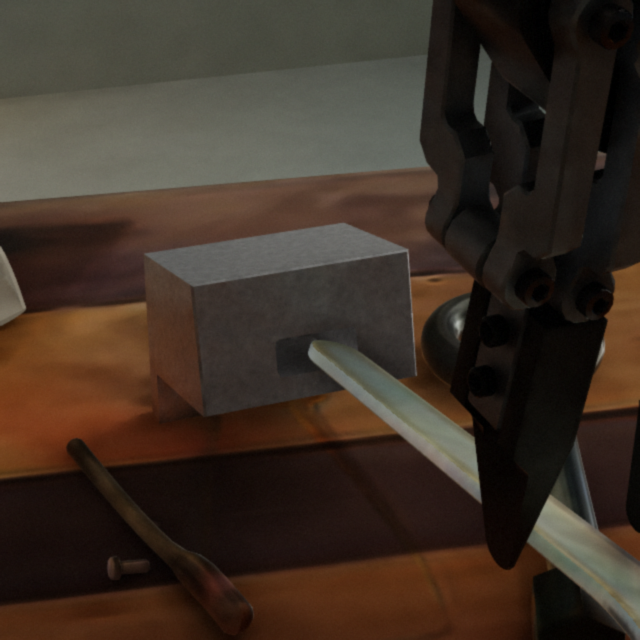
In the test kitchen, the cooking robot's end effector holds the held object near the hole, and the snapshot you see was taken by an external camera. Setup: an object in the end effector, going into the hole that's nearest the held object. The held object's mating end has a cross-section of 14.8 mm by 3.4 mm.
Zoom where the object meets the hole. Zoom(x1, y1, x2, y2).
zoom(230, 240, 450, 460)
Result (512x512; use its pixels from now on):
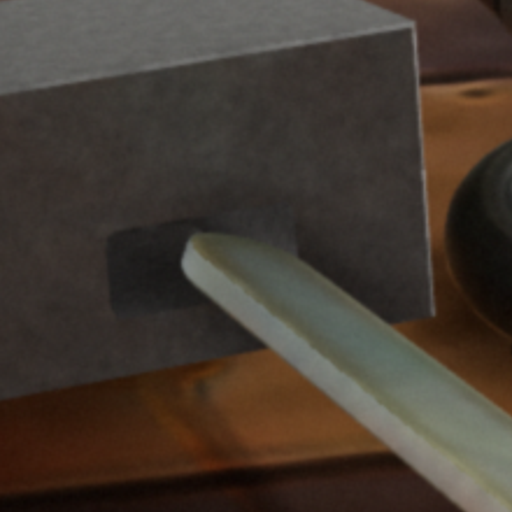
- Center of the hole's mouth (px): (203, 260)
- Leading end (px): (216, 247)
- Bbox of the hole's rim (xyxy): [104, 199, 299, 321]
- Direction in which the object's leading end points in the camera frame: [-0.49, -0.37, 0.79]
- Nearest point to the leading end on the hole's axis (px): (218, 269)
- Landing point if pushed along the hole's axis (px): (201, 237)
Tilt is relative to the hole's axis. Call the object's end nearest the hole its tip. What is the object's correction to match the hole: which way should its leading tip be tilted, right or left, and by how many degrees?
Right, 8.7 degrees
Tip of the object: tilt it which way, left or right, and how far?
8.7° to the right
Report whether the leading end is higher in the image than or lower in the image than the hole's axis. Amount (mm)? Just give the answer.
2.4 mm higher
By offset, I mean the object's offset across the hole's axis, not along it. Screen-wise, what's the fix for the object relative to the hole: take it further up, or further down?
Take it further down on the screen.
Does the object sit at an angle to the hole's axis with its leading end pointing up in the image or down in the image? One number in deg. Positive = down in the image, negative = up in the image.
-10.7
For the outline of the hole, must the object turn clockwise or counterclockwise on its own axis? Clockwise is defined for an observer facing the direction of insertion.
Counterclockwise
